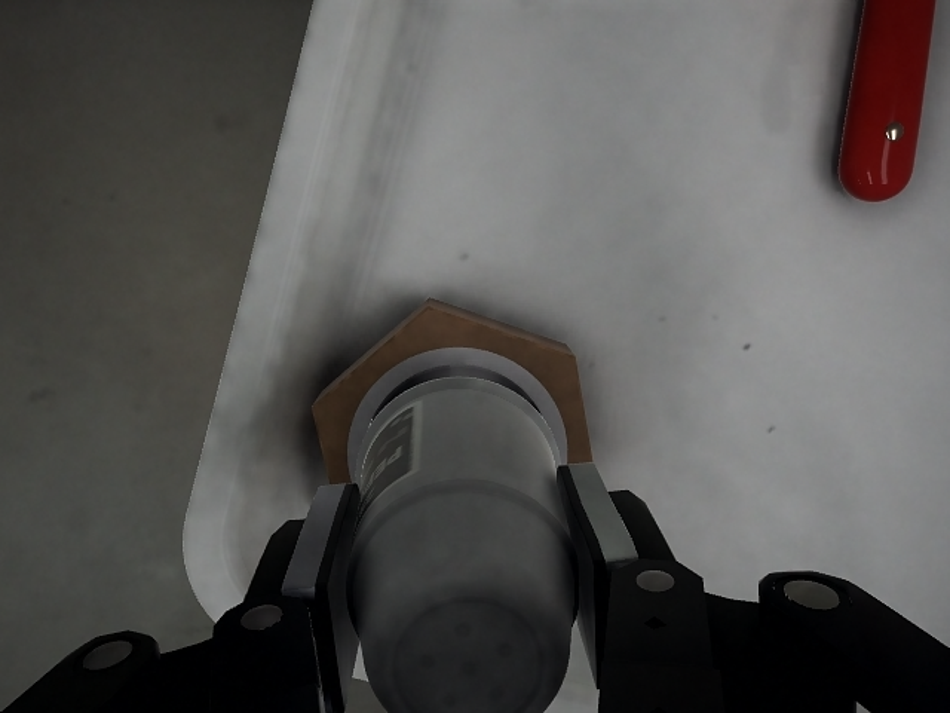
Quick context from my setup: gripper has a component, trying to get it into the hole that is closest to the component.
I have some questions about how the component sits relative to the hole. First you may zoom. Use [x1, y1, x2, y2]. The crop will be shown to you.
[190, 203, 700, 713]
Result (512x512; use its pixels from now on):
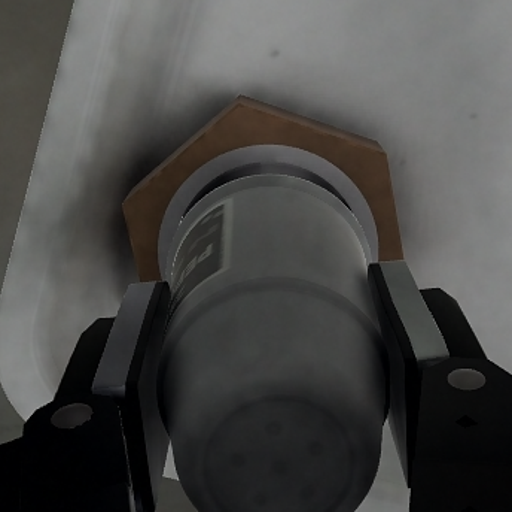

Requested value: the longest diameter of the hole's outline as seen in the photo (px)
187

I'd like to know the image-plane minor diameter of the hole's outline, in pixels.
177

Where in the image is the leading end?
(269, 272)

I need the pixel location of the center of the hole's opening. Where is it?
(268, 253)

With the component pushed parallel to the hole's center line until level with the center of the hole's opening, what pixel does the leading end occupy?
(269, 243)

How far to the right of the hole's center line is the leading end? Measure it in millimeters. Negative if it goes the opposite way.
0.2

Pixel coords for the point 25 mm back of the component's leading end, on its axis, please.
(271, 318)

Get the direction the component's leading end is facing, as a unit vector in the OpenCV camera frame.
[-0.03, -0.21, 0.98]

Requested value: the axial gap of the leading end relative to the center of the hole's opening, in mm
20.7

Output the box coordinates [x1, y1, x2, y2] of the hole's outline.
[175, 161, 361, 340]

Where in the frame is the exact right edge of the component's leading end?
(371, 270)

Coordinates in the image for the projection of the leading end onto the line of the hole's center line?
(268, 283)

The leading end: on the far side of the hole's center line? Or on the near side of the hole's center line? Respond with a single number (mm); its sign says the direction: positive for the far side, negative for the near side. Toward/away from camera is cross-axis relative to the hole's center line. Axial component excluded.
-2.5
